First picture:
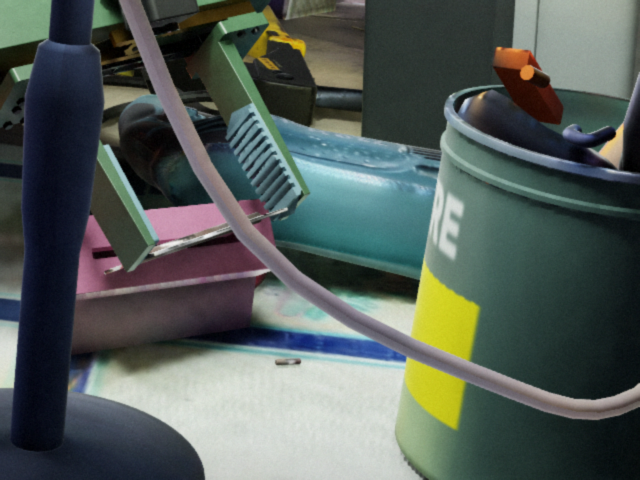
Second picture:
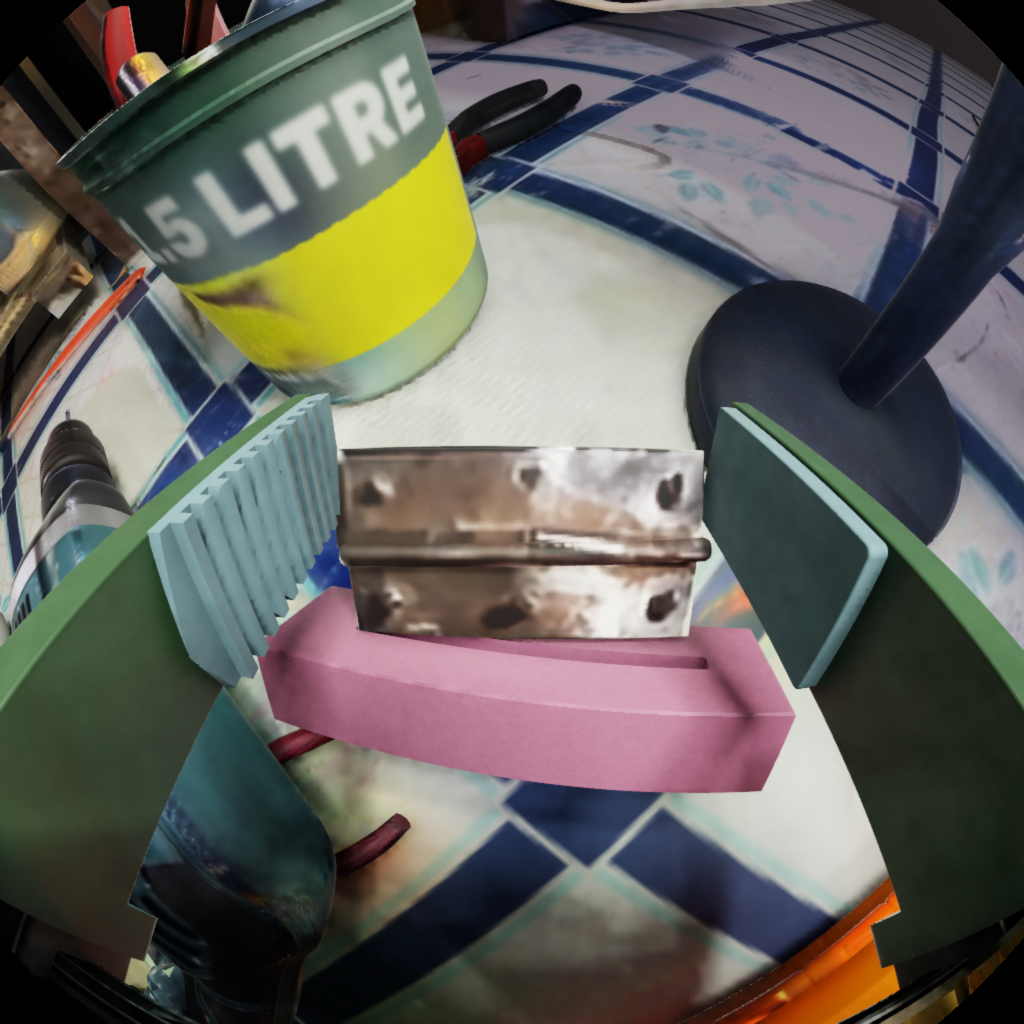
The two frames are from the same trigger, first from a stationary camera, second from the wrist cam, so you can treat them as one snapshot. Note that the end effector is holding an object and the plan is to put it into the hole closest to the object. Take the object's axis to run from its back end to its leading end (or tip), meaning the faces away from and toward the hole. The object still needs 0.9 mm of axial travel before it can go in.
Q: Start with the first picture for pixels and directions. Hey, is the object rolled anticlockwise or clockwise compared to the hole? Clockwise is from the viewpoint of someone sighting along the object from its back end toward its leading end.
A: anticlockwise
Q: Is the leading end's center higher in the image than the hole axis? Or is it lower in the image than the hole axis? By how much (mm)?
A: lower, 2.7 mm
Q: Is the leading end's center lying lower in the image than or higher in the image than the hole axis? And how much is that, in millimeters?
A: lower, 2.7 mm
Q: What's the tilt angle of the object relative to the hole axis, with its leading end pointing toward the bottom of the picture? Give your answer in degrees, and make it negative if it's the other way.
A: -1
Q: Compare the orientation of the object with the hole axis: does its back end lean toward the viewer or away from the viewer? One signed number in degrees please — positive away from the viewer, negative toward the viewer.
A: 0
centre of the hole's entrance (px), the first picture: (169, 245)
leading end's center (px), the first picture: (172, 250)
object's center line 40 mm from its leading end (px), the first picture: (219, 231)
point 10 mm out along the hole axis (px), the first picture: (180, 240)
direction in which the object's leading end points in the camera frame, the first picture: [-0.56, 0.20, 0.80]
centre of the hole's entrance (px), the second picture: (526, 649)
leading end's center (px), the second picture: (525, 638)
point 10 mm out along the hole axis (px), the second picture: (528, 605)
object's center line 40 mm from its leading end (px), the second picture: (533, 442)
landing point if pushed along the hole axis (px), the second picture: (525, 642)
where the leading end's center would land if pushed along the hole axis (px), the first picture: (171, 250)
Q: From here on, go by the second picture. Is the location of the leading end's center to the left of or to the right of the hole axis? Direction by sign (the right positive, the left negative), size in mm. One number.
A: -0.3
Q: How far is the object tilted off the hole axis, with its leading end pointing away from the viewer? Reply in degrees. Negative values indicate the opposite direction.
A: -1
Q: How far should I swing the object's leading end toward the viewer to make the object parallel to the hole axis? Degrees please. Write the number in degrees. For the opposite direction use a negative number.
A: -1
